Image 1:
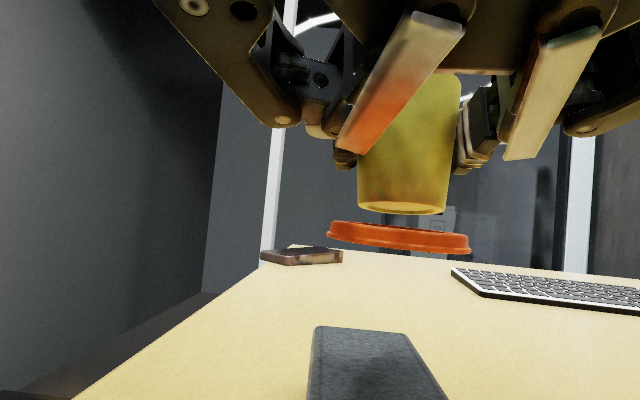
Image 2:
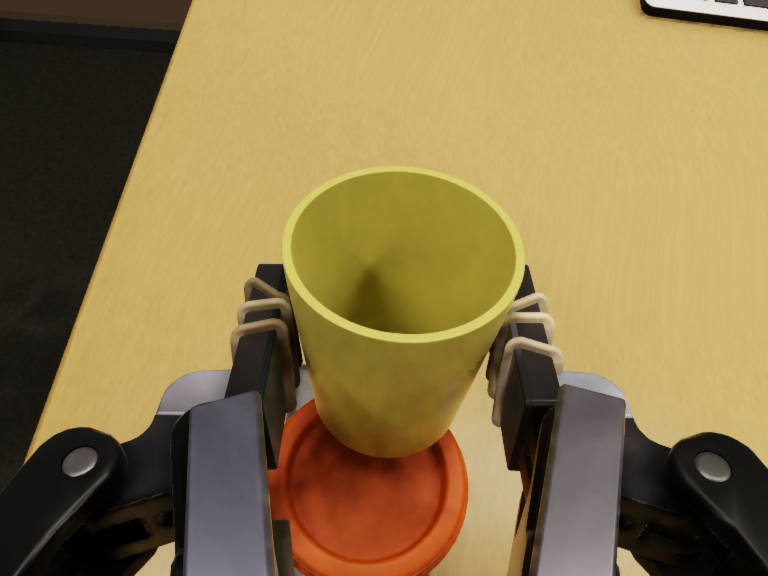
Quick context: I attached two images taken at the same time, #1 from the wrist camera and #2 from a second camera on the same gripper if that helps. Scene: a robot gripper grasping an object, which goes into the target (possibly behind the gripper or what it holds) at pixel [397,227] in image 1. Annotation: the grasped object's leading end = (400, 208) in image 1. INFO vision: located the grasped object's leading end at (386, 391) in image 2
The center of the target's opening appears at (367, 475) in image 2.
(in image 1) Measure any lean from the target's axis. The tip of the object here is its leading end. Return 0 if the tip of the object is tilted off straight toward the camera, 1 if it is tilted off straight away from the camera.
0

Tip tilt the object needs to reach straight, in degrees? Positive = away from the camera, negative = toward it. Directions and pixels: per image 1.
+7°

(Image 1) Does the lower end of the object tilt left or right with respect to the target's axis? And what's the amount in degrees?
1° right

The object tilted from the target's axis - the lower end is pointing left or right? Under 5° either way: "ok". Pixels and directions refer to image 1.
ok

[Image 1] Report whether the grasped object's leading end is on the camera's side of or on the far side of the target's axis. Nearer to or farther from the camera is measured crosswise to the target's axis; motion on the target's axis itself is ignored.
far side

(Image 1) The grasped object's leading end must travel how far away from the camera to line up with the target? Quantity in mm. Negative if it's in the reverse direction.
-19.3

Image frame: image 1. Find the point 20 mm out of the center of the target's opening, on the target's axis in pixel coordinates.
(402, 174)

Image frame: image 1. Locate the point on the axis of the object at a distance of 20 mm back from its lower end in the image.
(402, 163)

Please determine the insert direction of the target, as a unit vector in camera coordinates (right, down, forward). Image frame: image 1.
[-0.10, 0.99, -0.03]

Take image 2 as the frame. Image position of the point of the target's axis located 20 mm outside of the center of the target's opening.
(370, 449)

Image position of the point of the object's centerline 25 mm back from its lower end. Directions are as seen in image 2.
(393, 333)

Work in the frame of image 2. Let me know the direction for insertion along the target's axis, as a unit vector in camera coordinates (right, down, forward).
[-0.06, 0.54, 0.84]

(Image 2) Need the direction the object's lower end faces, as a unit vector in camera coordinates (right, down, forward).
[-0.06, 0.64, 0.76]

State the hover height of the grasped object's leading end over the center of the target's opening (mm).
7.7

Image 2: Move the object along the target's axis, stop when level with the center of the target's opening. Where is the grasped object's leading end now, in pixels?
(384, 403)

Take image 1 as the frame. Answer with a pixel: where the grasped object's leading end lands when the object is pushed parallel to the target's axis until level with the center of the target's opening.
(398, 226)
